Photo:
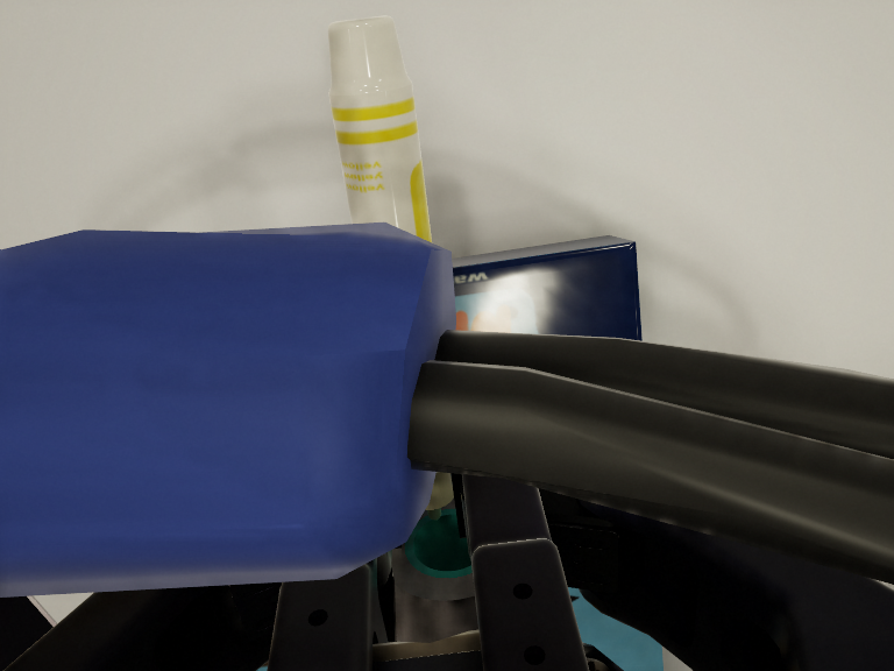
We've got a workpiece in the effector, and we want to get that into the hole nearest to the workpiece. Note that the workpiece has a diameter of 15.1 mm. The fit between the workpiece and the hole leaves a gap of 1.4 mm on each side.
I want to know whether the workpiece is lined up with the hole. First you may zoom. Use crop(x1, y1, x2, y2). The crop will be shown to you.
crop(350, 420, 560, 630)
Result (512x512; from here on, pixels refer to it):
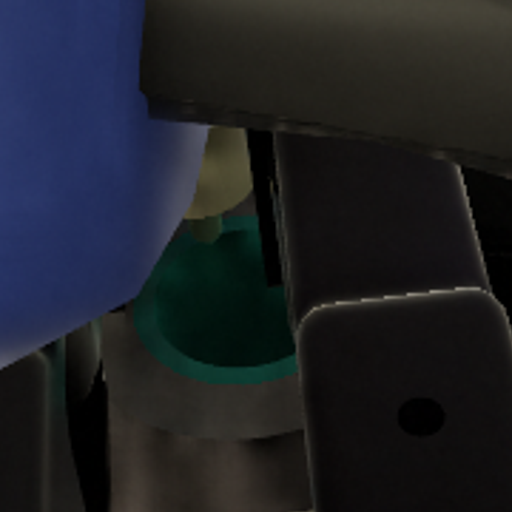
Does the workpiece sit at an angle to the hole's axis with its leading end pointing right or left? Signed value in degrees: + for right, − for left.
-0.4
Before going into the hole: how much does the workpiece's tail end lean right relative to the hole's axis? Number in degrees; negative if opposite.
0.4
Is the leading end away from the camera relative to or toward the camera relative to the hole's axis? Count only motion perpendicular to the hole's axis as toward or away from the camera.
away
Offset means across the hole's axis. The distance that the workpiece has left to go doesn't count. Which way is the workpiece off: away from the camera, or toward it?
away
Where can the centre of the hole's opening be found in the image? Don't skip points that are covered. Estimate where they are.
[245, 294]
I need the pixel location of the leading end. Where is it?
[207, 239]
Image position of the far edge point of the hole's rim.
[235, 230]
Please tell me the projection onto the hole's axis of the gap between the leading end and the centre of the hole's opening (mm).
0 mm
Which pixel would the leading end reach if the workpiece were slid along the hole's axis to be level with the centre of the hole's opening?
[207, 239]
